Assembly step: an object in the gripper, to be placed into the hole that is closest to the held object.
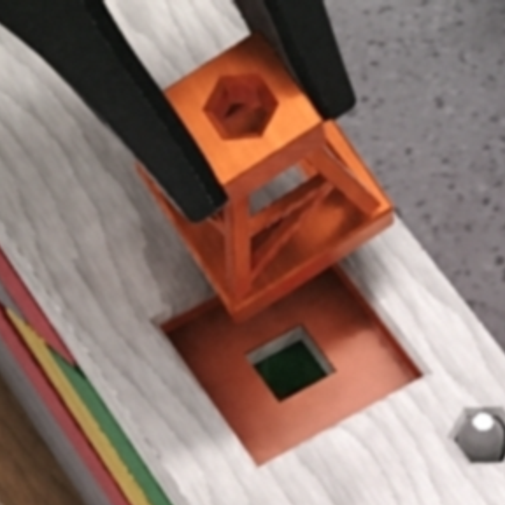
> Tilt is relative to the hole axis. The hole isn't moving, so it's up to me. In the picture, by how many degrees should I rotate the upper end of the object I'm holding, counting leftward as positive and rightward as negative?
-5°

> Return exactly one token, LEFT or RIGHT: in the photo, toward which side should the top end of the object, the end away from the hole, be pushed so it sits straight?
RIGHT

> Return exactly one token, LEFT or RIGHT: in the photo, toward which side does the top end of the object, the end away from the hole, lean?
LEFT

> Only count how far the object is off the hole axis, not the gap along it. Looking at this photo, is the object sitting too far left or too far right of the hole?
It's sitting too far left.

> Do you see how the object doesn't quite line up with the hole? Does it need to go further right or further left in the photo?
It needs to go further right.

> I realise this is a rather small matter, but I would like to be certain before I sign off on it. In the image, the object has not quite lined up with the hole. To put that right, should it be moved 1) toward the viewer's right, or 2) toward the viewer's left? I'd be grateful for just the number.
1

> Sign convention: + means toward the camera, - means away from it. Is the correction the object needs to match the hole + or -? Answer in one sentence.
The correction is +.

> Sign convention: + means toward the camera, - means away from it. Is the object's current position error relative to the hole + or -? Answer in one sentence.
The error is -.

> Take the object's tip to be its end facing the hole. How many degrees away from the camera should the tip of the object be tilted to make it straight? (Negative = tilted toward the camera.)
-17°

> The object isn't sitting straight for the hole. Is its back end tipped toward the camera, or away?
Toward

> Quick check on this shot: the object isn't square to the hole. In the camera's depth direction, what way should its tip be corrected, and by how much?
Toward the camera, 17°
